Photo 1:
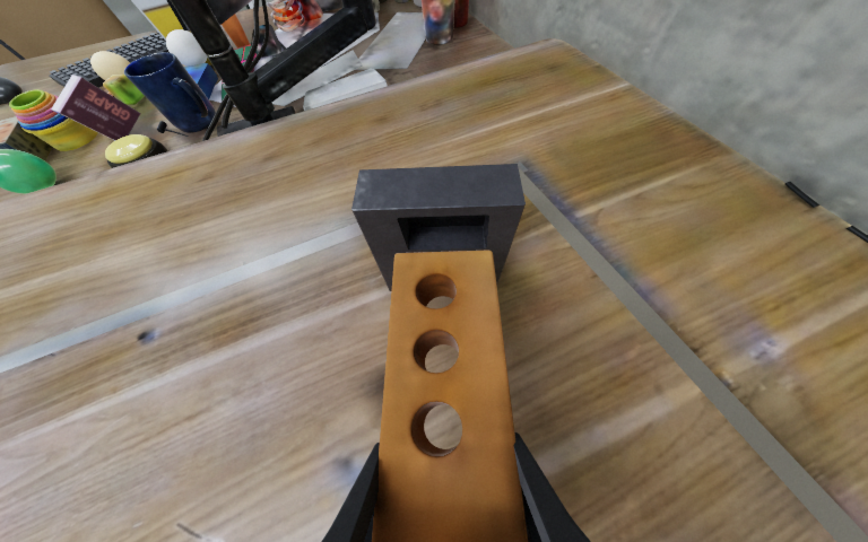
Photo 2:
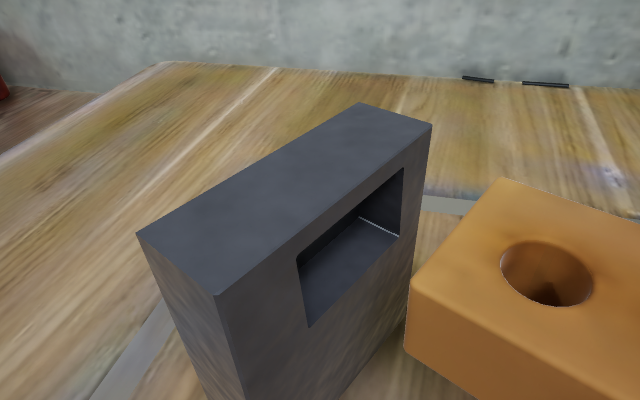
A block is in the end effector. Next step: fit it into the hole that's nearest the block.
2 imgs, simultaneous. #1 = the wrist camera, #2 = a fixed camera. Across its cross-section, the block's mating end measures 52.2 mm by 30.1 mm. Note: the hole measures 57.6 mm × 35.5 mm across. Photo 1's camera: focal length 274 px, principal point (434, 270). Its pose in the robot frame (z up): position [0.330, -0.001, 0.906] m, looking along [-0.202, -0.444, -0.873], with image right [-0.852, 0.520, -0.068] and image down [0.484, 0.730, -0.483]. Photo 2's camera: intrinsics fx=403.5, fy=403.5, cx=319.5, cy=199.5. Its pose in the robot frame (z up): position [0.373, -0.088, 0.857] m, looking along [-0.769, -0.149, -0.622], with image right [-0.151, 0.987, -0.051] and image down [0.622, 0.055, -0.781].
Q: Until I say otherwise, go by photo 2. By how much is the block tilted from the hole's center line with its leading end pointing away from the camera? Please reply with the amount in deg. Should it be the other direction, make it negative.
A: 0
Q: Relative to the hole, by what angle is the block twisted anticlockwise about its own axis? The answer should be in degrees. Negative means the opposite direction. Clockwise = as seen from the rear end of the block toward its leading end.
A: 1
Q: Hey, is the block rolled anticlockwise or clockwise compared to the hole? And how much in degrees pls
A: Anticlockwise, 1 degree
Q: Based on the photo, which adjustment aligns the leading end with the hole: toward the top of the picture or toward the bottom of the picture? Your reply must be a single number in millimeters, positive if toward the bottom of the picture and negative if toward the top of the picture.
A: 9
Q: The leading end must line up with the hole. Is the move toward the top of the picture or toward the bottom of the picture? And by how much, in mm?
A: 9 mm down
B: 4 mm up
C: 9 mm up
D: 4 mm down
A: A
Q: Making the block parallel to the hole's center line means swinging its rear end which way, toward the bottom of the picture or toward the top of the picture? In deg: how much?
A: Up, 1 degree
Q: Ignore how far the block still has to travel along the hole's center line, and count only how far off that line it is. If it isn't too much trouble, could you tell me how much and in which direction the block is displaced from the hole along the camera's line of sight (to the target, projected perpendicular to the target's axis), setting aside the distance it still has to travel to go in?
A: 10 mm toward the camera
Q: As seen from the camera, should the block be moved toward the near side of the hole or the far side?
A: far
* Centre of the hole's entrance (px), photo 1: (445, 234)
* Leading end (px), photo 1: (445, 265)
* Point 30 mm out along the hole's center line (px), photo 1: (445, 274)
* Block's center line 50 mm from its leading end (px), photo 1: (447, 357)
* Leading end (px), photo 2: (451, 258)
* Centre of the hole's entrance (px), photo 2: (358, 244)
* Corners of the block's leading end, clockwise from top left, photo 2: (500, 170), (479, 244), (396, 354), (407, 280)
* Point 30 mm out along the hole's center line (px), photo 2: (439, 288)
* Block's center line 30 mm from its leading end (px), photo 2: (569, 316)
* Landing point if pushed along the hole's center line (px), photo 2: (359, 213)
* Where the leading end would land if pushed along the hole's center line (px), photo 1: (444, 220)
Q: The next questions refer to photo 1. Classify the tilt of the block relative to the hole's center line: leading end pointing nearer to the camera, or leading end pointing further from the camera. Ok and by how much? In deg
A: Nearer, 1 degree
